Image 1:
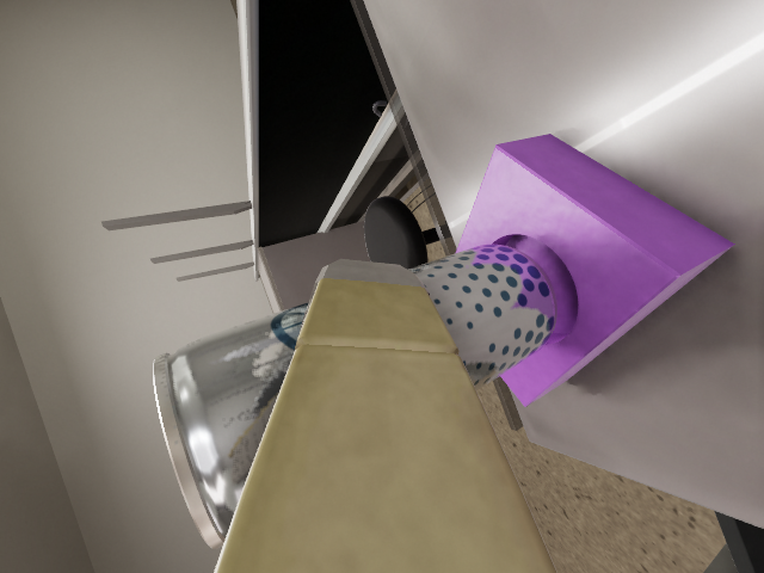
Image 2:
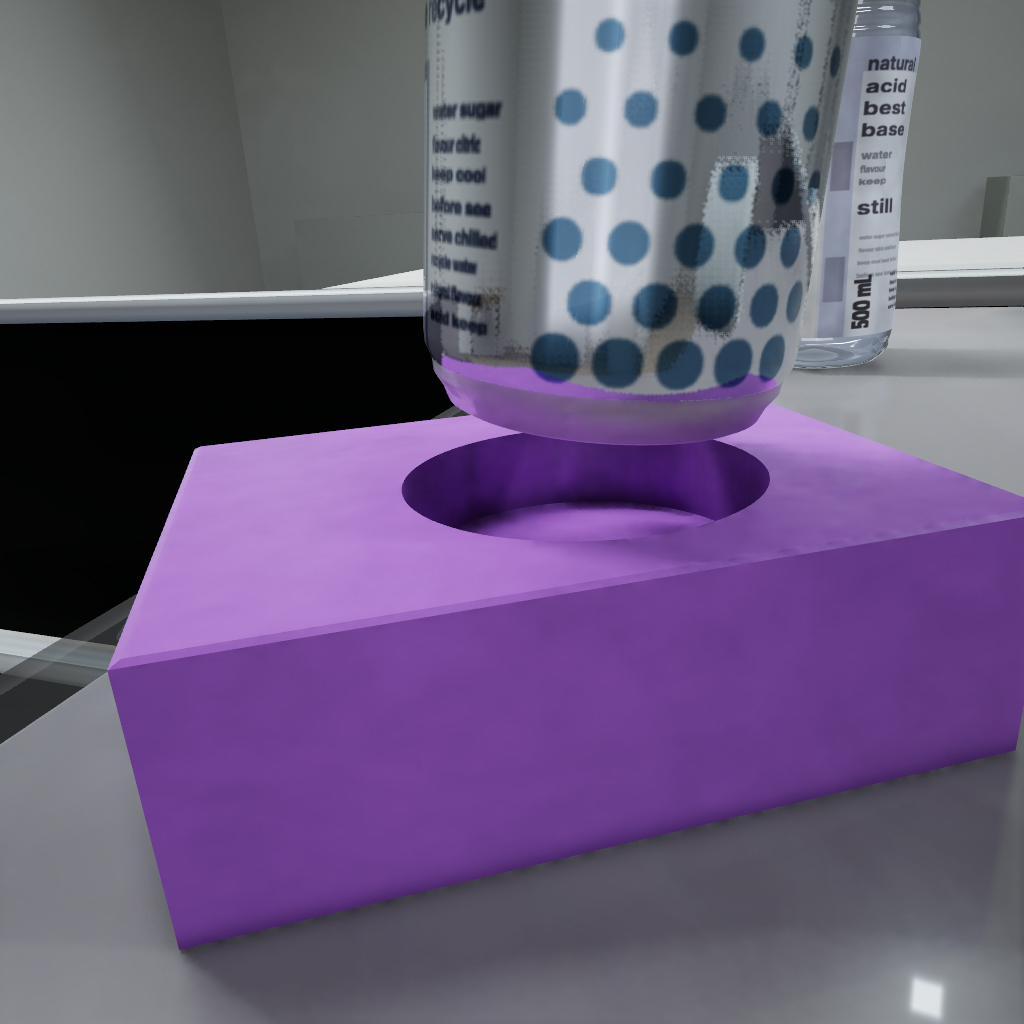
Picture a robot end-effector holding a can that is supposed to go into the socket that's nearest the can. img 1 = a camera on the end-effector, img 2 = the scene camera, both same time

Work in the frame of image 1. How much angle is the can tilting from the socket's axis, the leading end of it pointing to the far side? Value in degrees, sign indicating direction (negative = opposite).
6
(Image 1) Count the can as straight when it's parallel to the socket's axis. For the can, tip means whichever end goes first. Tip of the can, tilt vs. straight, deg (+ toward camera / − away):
-6°
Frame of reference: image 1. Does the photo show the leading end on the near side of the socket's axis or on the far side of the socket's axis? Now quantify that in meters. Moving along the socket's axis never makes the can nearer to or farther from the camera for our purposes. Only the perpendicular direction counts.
Near side, 0.0032 m
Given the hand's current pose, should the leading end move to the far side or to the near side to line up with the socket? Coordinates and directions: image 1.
Far side
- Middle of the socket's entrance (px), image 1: [522, 290]
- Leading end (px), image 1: [510, 295]
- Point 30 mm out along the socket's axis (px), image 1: [475, 311]
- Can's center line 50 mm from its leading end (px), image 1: [427, 334]
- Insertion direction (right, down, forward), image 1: [0.87, -0.31, 0.38]
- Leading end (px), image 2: [601, 402]
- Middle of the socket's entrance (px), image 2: [581, 473]
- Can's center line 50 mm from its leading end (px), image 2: [634, 18]
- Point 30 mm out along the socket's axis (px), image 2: [575, 271]
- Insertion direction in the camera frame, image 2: [0.06, 0.94, 0.34]
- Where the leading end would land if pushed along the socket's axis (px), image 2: [602, 472]
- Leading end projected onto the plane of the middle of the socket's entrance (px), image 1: [526, 288]
